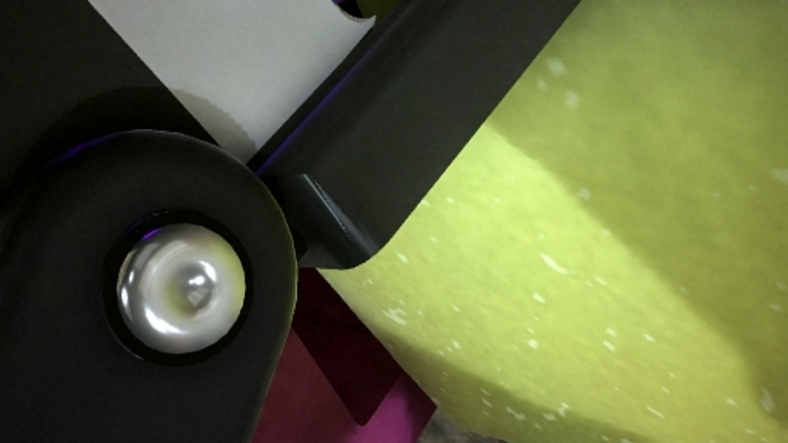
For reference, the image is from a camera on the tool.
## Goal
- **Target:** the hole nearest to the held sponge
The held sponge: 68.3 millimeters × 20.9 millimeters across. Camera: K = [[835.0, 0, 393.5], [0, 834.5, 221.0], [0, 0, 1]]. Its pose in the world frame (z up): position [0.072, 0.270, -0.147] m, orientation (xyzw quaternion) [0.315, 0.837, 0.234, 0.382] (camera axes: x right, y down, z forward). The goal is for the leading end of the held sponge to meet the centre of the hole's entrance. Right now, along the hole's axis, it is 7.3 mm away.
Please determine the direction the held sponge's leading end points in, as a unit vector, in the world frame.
[0.94, -0.27, -0.18]
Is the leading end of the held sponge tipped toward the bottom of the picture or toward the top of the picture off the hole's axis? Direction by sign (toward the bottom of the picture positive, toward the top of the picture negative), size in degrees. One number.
+1
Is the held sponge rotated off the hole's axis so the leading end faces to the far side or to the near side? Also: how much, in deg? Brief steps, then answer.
If it were straight, the held sponge would be seen about 47° from end-on
It's seen about 34° from end-on
Its back end leans 47 - 34 = 13° to the near side, so its leading end points to the far side
So: far side, 13°
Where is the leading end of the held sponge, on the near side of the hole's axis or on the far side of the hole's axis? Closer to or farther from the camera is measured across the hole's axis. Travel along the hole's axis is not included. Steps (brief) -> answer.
Leading end at (362, 226), hole at (294, 215)
Gap along the axis ≈ 7.3 mm
Pushed straight in, it lands at (326, 227)
Its miss has a component of 30.8 px to the far side
Scale that way ≈ 4.96 px/mm
Offset = 30.8 / 4.96 = 6.2 mm
So: far side
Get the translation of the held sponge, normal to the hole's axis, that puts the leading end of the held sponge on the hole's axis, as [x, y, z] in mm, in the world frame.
[-2.2, -4.8, 3.8]
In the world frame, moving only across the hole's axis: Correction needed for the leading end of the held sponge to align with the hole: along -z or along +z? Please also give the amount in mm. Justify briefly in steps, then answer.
Move toward the bottom of the picture ≈ -1.8 mm, along [0.33, 0.71, 0.62]
Move to the far side ≈ -6.2 mm, along [0.26, 0.56, -0.79]
z: -1.8 × 0.62 + -6.2 × -0.79 = 3.8 mm
So: +z, 3.8 mm
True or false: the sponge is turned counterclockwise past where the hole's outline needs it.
True
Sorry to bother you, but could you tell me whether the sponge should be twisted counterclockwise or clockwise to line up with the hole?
Clockwise
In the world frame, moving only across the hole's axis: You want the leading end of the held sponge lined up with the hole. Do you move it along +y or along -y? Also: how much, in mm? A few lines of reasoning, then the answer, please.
Move toward the bottom of the picture ≈ -1.8 mm, along [0.33, 0.71, 0.62]
Move to the far side ≈ -6.2 mm, along [0.26, 0.56, -0.79]
y: -1.8 × 0.71 + -6.2 × 0.56 = -4.8 mm
So: -y, 4.8 mm
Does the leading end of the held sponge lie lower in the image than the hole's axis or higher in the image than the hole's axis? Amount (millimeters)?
lower, 1.8 mm
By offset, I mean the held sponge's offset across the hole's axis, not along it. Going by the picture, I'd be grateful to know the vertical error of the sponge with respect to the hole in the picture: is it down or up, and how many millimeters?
Down, 1.8 mm
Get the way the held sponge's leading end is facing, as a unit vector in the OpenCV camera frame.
[-0.58, 0.02, 0.81]
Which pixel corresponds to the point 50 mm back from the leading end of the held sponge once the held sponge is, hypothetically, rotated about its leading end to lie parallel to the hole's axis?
(715, 218)
